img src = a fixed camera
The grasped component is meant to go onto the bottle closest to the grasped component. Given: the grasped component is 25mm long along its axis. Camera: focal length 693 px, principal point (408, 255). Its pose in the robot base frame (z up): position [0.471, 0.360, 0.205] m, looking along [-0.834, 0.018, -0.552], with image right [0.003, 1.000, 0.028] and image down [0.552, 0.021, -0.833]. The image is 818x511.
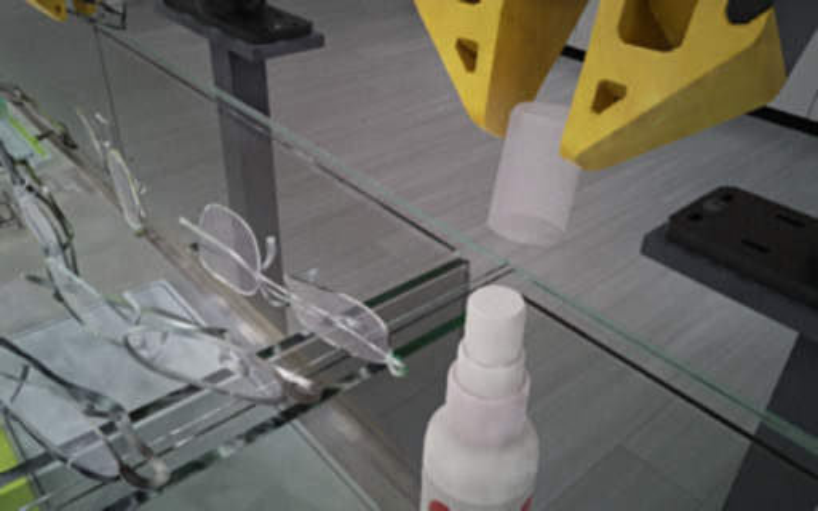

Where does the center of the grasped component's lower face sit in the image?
(525, 228)

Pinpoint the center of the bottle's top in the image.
(497, 300)

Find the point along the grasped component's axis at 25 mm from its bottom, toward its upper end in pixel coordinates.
(552, 111)

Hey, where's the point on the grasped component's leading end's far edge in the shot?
(526, 214)

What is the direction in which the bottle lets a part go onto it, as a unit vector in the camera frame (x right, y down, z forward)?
[-0.03, 0.83, 0.55]

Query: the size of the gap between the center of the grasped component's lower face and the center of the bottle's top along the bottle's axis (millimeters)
15 mm

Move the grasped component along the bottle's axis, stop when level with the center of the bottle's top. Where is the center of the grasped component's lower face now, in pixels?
(517, 285)

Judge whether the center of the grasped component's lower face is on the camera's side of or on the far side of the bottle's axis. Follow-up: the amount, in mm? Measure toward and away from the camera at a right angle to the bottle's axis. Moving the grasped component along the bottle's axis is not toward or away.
Far side, 7 mm

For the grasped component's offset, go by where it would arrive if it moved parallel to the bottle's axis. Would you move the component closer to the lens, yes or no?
Yes

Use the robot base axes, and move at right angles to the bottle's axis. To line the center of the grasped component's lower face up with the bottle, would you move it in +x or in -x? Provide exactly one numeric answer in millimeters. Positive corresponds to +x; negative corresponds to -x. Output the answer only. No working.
6

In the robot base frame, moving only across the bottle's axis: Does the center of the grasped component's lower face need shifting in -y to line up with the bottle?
Yes

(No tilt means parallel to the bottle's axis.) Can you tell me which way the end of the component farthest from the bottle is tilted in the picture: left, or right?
Right

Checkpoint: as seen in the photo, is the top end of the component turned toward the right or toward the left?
right

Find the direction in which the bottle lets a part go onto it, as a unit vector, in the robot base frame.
[0.00, 0.00, -1.00]

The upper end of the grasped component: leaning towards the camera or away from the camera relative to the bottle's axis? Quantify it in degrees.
Away, 8.6°

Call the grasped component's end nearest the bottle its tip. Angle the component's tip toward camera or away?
away

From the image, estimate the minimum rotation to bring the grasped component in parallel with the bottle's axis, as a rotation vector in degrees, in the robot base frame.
[6, 8, 0]
